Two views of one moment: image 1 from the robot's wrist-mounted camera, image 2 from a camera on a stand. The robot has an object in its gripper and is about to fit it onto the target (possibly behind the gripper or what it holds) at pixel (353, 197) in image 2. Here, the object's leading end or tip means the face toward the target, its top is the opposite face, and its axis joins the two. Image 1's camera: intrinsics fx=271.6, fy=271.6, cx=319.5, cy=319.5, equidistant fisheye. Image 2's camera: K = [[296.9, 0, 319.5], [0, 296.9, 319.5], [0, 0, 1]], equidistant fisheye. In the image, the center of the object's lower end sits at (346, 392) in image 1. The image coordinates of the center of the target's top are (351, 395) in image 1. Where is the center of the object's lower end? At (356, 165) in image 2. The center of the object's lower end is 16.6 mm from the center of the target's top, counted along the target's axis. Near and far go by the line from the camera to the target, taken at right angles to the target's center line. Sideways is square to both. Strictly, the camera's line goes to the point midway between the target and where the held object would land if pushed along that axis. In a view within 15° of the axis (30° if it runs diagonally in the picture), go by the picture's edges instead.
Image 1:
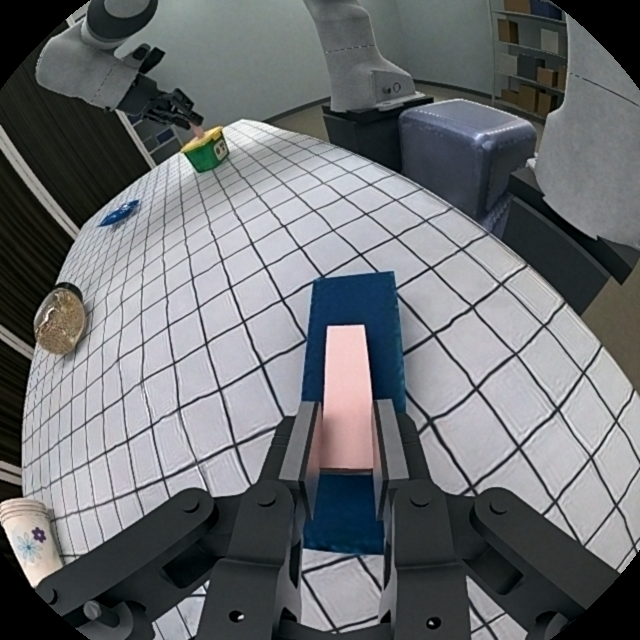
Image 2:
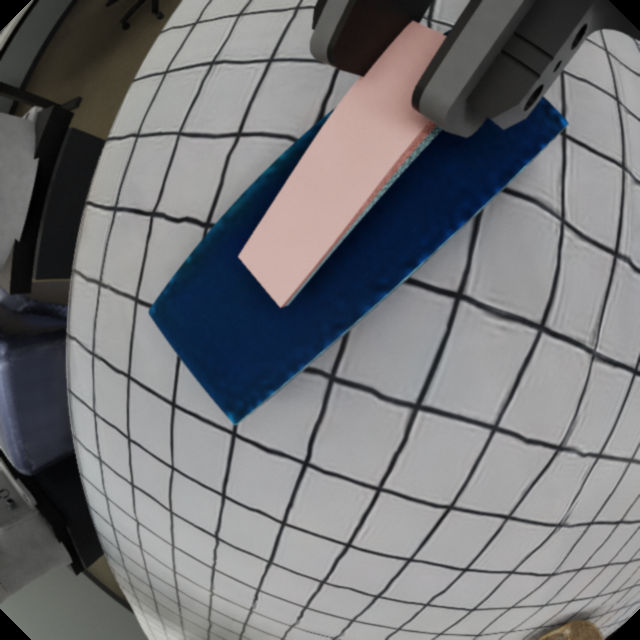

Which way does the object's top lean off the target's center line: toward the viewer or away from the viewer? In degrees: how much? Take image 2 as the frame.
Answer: Toward, 1°
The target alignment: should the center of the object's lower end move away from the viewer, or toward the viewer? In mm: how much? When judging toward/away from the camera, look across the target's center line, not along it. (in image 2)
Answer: Toward, 2.0 mm
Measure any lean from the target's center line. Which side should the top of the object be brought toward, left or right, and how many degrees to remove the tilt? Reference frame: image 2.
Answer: Right, 15°
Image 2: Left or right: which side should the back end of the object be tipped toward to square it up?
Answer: Right
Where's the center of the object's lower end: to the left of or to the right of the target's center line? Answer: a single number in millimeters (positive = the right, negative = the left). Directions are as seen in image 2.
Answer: 3.2
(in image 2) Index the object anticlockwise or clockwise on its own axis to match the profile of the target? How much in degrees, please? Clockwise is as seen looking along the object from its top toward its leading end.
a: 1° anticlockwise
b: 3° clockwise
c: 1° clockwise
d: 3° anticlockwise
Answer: b
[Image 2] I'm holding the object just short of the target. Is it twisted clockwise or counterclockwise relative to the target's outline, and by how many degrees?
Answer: Counterclockwise, 3 degrees.
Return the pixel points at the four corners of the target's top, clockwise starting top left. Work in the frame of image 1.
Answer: (312, 277), (394, 269), (403, 556), (285, 547)
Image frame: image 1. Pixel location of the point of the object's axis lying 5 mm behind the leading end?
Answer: (346, 386)
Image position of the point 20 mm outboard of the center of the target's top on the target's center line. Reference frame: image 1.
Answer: (345, 382)
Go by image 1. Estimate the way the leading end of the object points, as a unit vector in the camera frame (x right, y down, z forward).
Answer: [0.12, 0.72, 0.68]
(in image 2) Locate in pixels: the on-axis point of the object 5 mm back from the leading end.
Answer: (348, 159)
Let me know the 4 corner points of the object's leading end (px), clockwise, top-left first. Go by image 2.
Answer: (421, 42), (489, 81), (290, 305), (246, 254)
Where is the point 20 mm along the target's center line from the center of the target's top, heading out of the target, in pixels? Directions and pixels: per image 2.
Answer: (343, 171)
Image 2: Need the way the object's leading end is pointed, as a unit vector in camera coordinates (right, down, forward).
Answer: [0.45, -0.19, 0.87]
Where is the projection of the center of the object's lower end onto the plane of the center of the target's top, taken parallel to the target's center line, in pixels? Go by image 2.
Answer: (362, 187)
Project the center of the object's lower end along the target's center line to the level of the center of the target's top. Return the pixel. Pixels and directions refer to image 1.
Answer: (352, 402)
